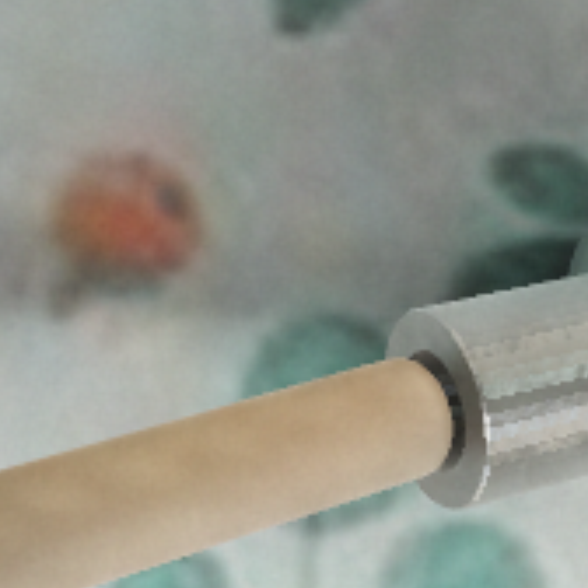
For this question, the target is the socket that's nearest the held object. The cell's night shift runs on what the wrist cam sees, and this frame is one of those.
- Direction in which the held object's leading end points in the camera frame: [0.78, -0.25, 0.57]

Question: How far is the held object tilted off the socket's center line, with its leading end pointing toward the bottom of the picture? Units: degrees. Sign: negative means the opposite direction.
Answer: -3

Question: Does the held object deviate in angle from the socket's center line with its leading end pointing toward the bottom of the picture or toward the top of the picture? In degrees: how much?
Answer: Up, 3°
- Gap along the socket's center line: 2.1 mm

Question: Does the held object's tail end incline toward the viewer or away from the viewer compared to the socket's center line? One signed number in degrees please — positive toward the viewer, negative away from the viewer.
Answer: 6

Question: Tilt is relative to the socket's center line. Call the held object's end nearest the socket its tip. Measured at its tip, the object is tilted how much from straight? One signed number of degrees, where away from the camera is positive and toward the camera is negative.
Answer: +6°

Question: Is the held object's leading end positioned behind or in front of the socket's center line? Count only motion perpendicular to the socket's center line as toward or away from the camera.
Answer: In front

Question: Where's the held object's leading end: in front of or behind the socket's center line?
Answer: In front
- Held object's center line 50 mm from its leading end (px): [93, 514]
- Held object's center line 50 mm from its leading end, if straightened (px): [72, 494]
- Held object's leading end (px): [432, 409]
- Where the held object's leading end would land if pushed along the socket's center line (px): [445, 406]
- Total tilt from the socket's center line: 7°
